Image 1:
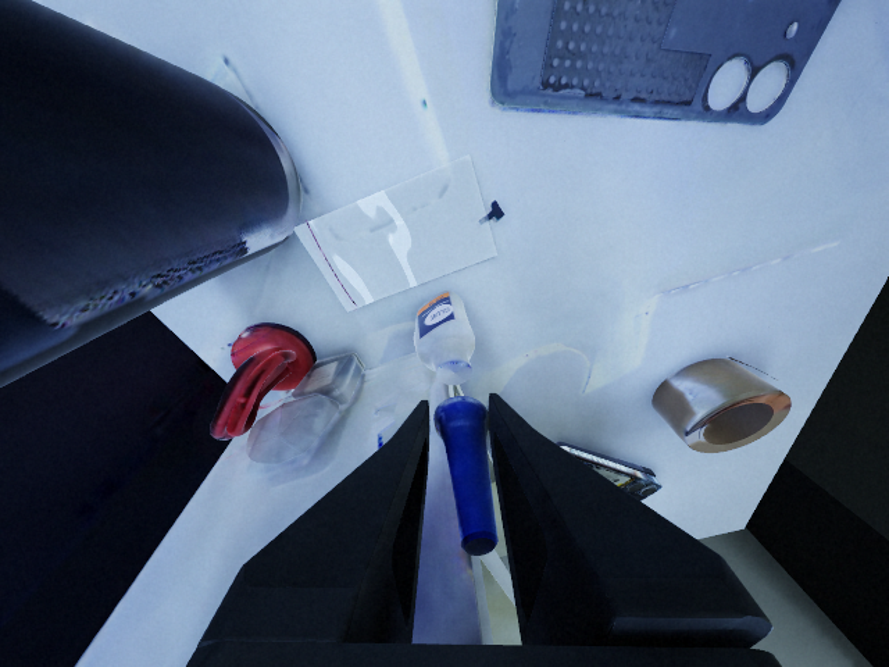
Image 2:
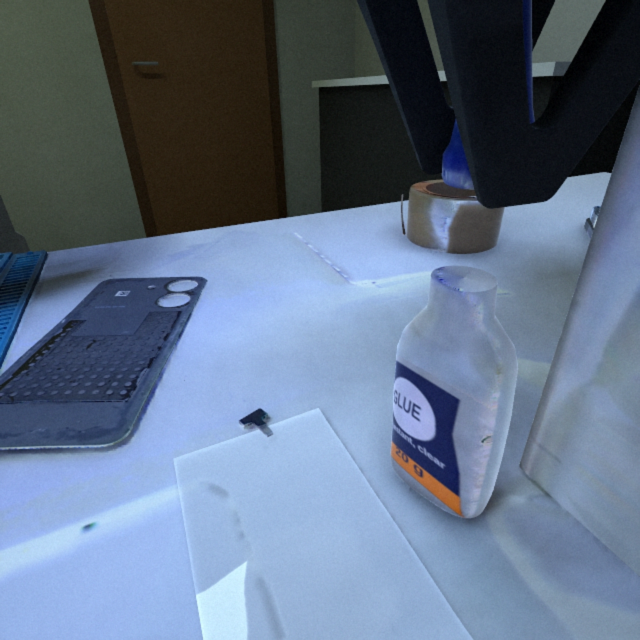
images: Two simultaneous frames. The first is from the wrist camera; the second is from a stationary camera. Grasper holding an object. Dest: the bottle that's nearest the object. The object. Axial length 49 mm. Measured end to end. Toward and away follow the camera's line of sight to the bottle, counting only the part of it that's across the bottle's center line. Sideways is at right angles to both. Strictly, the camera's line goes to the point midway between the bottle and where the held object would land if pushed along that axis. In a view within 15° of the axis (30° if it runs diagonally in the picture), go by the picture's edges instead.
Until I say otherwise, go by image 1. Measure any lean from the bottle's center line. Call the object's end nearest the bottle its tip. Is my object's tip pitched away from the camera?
Yes.

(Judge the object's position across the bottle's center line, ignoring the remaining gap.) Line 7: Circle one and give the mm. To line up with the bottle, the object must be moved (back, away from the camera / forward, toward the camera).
Forward, toward the camera, 2.1 mm

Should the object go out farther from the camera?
No
